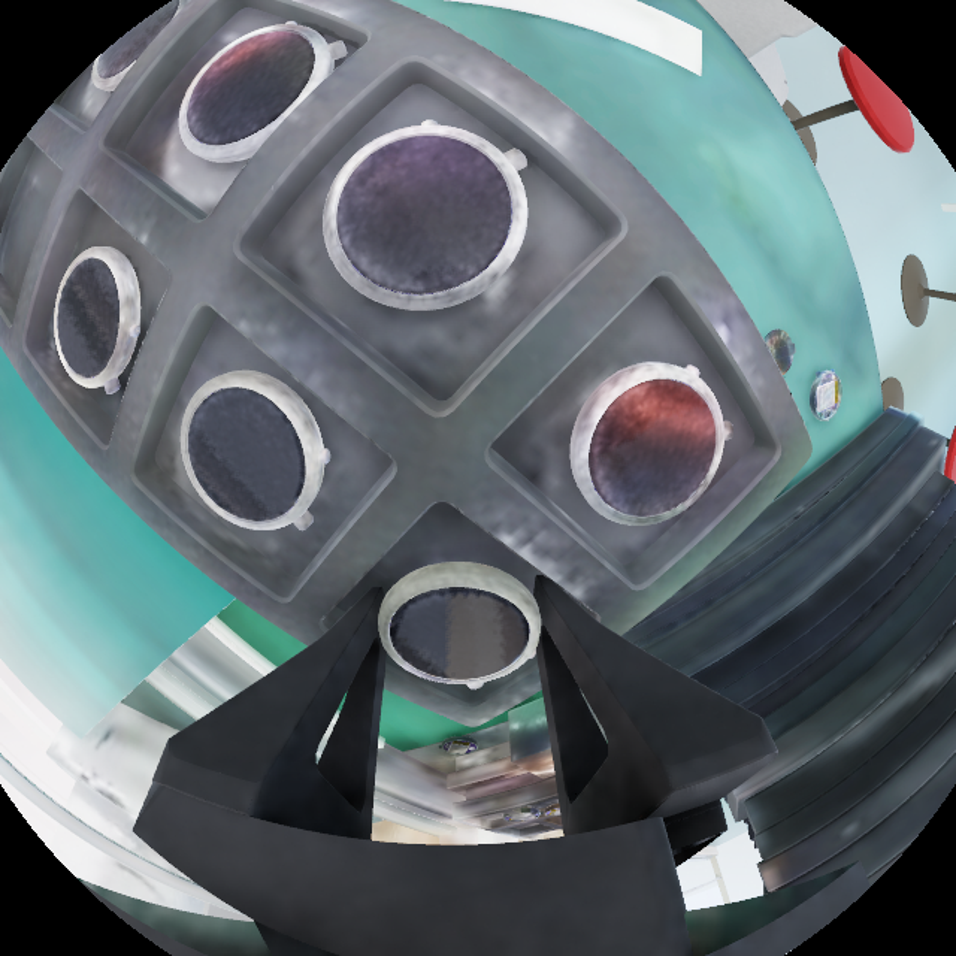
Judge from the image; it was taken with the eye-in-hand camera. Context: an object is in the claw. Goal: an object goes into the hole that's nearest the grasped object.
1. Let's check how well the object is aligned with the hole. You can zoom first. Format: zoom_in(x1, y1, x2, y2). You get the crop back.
zoom_in(220, 290, 670, 740)
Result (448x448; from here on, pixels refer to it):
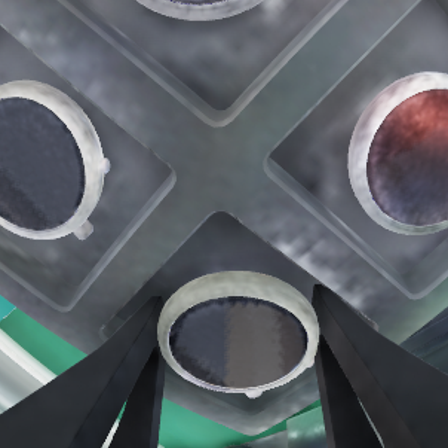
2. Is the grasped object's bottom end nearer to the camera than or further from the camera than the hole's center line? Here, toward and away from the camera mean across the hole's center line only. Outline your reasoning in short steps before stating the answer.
Leading end at [238, 328], hole at [237, 338]
Gap along the axis ≈ 0.8 mm
Pushed straight in, it lands at [238, 326]
Its miss has a component of 12.0 px nearer to the camera
Scale that way ≈ 2.34 px/mm
Offset = 12.0 / 2.34 = 5.1 mm
Final answer: nearer
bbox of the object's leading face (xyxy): [161, 267, 315, 375]
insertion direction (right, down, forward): [-0.03, -0.41, 0.91]
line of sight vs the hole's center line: 46 degrees
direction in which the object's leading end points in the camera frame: [-0.03, -0.41, 0.91]
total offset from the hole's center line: 5.1 mm
